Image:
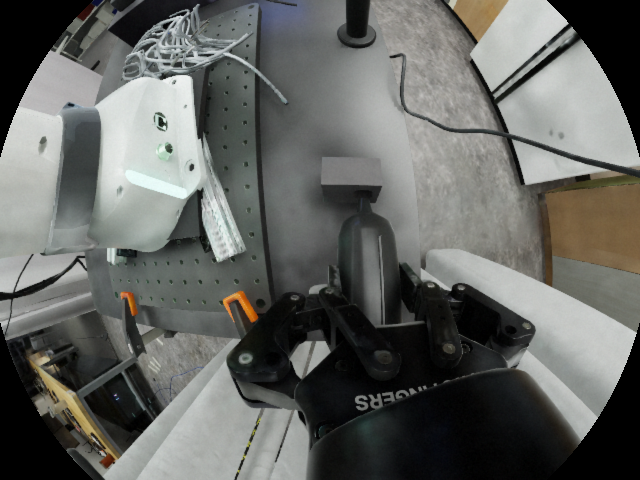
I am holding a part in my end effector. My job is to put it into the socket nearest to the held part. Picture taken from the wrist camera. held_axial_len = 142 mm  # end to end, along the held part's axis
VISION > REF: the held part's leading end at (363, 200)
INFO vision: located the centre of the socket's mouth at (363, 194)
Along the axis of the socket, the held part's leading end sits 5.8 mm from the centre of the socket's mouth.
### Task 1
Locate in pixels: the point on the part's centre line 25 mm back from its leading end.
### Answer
(365, 226)
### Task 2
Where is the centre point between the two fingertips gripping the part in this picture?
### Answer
(366, 274)
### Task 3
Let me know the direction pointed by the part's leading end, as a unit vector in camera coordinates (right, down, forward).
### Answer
[0.03, -0.93, 0.37]
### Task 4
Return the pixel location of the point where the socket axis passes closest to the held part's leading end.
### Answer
(363, 200)
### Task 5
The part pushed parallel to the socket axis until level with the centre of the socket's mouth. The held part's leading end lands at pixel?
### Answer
(363, 194)
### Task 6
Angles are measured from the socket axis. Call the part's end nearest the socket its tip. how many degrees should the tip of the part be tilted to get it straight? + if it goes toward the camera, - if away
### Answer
+8°
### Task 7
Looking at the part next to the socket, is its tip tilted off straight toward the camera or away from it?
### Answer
Its tip is tilted off away from the camera.
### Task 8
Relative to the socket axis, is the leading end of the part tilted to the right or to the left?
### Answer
left
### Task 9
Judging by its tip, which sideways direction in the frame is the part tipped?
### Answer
Left
